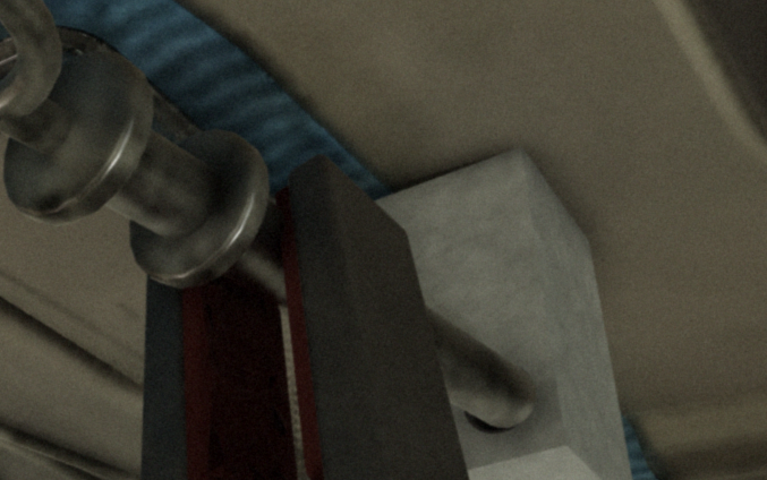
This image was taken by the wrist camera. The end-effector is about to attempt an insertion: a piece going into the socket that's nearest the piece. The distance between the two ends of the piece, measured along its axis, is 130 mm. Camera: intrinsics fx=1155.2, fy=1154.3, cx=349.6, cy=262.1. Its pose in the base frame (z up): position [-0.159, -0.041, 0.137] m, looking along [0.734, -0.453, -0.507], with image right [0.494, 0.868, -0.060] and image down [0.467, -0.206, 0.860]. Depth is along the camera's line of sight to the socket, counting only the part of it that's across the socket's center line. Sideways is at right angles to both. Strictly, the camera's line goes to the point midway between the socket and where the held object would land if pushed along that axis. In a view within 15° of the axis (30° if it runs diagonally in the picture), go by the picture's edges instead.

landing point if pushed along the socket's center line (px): [523, 411]
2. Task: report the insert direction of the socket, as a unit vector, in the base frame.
[1.00, 0.00, 0.00]
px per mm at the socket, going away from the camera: 5.2
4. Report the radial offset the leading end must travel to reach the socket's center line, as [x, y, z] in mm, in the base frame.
[0.0, -4.3, -3.0]
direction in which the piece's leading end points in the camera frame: [0.56, 0.36, 0.75]
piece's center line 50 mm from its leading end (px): [330, 293]
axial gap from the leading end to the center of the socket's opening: 0.0049 m
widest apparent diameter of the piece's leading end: 62 px
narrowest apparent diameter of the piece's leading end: 54 px
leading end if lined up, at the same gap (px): [486, 386]
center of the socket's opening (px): [498, 398]
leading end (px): [511, 400]
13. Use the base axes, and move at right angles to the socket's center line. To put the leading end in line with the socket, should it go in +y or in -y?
-y
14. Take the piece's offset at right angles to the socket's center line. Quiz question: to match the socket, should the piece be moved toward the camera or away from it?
Away from it
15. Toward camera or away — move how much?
5.1 mm away from the camera.
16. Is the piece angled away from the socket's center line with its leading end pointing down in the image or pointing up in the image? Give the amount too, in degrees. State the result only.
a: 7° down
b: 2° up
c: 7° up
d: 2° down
c
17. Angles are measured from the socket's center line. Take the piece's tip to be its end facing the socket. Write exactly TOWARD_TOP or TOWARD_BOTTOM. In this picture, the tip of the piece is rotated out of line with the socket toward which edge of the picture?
TOWARD_TOP
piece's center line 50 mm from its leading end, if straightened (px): [356, 250]
